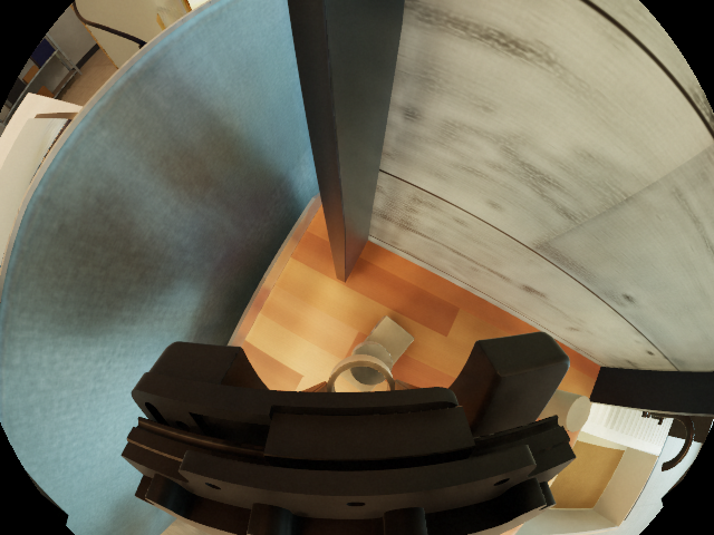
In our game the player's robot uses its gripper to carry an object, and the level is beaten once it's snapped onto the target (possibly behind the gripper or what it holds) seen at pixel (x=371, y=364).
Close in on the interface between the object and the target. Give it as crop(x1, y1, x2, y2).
crop(320, 300, 450, 430)
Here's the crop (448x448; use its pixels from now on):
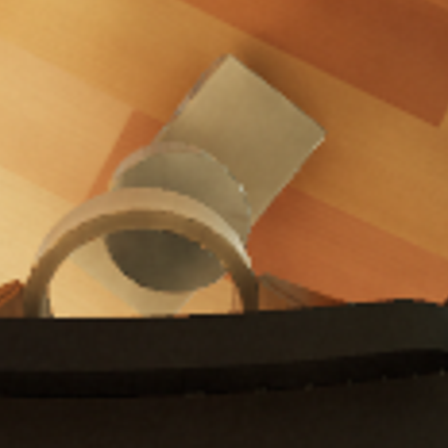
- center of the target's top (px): (176, 223)
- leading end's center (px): (141, 291)
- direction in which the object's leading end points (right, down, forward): [0.01, 0.09, 1.00]
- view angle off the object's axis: 20°
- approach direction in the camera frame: [0.00, 0.21, 0.98]
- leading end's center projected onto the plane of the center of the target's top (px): (140, 278)
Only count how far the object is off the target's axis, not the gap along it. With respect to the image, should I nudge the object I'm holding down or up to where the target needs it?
up
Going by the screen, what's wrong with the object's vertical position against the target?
It's low
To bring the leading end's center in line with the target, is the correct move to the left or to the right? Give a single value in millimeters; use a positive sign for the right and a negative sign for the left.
6.9
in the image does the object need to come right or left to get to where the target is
right
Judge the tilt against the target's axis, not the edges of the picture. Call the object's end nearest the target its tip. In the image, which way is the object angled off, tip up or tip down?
Tip up
